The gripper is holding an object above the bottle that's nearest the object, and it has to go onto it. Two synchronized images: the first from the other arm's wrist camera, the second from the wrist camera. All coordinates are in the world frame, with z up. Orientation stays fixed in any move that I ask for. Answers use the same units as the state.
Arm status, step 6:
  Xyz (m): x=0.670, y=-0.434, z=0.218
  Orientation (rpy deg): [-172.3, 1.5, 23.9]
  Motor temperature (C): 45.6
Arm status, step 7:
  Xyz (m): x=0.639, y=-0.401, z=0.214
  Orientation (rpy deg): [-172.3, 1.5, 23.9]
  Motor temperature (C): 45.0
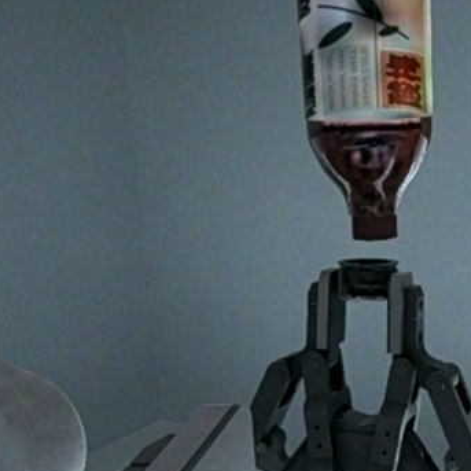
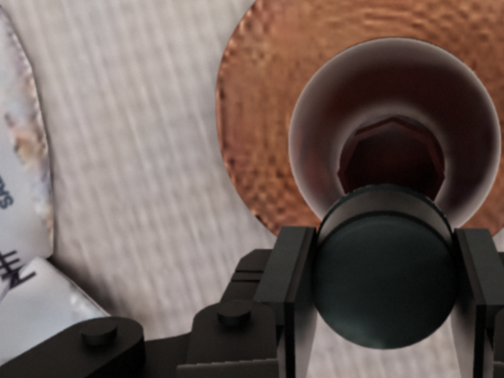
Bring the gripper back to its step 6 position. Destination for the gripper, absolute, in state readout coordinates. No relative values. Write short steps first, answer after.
Now at x=0.639, y=-0.401, z=0.214
Move by x=0.031, y=-0.033, z=0.004
x: 0.639 + 0.031 = 0.670
y: -0.401 - 0.033 = -0.434
z: 0.214 + 0.004 = 0.218
Final answer: x=0.670, y=-0.434, z=0.218
